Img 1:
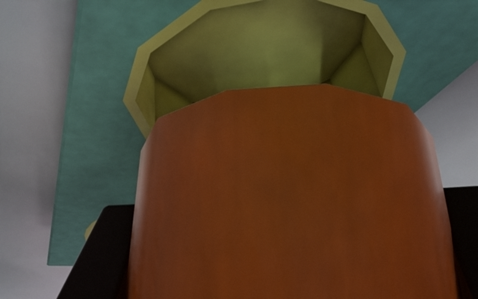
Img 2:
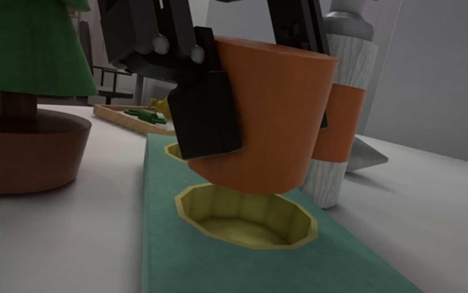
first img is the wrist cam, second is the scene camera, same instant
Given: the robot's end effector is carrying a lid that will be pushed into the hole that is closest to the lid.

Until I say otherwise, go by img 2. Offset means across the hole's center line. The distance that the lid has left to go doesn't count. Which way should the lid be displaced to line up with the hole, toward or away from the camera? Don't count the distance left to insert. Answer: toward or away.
toward
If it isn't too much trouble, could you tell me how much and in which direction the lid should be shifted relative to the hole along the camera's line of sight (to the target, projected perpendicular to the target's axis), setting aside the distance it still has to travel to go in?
3.9 mm toward the camera
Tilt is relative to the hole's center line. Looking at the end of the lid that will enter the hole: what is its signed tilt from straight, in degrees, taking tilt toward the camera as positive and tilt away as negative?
-10°
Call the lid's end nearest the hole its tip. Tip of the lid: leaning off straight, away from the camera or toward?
Away
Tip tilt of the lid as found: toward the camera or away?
As found, the tip is tilted 10° away from the camera.
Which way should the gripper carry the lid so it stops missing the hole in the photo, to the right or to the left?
It should carry it to the right.
